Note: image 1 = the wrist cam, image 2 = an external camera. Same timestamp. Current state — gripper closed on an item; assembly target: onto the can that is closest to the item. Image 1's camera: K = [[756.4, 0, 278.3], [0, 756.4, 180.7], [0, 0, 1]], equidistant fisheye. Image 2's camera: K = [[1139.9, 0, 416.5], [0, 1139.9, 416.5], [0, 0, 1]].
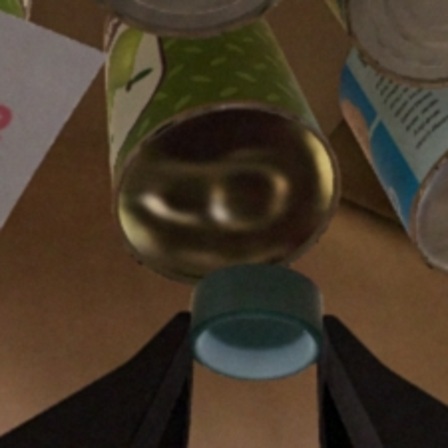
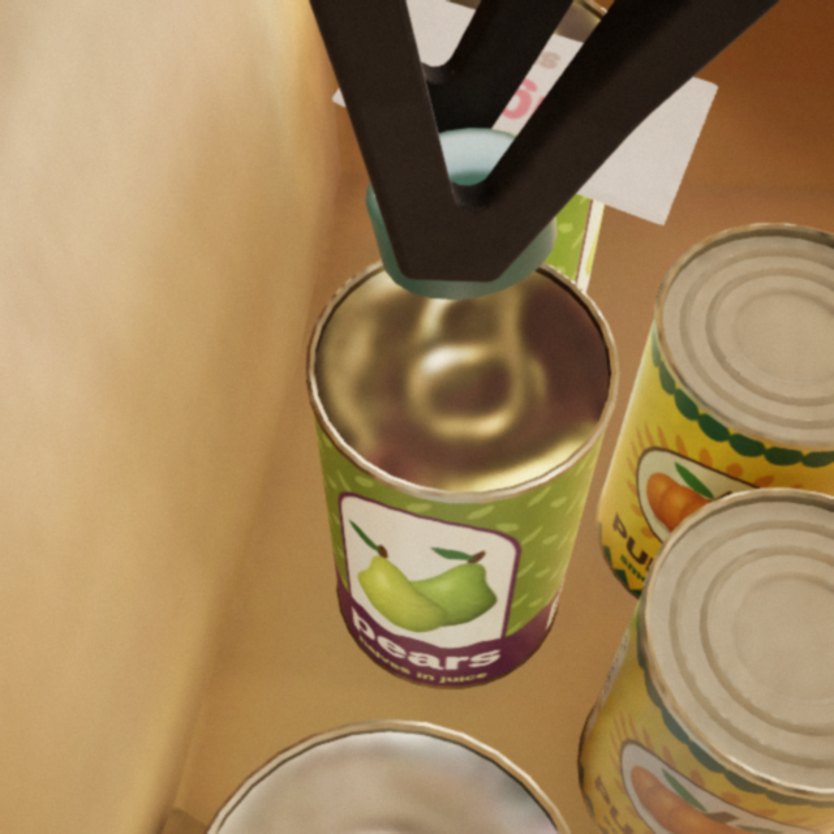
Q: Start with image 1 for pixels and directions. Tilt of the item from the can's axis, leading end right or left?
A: Right
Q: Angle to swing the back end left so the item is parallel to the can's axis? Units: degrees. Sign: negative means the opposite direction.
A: -13.7
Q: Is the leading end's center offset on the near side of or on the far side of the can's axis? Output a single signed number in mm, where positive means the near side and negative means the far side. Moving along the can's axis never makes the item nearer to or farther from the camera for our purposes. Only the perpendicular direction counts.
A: 0
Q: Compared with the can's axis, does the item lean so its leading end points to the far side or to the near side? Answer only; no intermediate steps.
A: Near side
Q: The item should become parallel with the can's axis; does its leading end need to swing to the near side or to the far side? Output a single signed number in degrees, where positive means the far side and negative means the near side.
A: 7.0
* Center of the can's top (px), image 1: [227, 200]
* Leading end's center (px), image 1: [256, 303]
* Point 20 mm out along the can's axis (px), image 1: [242, 254]
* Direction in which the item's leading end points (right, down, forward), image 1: [0.00, -0.72, 0.69]
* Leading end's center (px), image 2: [467, 239]
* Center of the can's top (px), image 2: [461, 366]
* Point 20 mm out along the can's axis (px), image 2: [466, 298]
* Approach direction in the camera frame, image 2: [0.00, 0.53, 0.85]
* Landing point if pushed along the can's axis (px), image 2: [460, 367]
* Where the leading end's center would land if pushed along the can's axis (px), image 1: [229, 201]
